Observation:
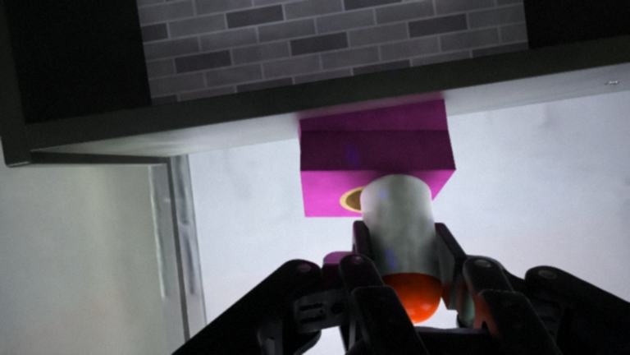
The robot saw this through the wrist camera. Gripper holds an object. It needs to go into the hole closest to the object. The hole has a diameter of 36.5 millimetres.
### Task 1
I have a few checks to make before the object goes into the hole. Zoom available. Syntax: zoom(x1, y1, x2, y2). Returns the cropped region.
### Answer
zoom(280, 35, 600, 355)
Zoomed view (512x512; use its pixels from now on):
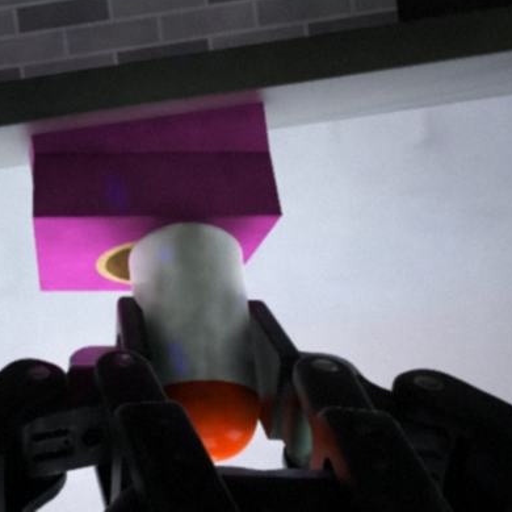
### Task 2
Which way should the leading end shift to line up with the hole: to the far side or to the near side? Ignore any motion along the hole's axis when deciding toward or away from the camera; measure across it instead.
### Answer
Far side
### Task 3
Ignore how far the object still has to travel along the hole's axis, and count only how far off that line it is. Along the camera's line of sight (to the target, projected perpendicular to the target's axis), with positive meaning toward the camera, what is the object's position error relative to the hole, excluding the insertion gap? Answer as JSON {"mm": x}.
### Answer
{"mm": 24}
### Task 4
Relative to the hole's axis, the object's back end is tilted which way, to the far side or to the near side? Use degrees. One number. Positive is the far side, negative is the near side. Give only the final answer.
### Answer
-11
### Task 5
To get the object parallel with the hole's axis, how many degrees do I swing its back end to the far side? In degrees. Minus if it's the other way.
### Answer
11
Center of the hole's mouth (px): (157, 263)
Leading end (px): (183, 251)
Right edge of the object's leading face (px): (238, 247)
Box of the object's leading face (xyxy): [130, 219, 238, 279]
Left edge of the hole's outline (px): (105, 268)
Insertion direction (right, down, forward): [0.00, -0.90, 0.44]
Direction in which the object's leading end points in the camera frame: [0.04, -0.80, 0.60]
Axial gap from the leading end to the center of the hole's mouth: 7 mm
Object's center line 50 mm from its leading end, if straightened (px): (202, 423)
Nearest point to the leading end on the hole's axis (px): (158, 281)
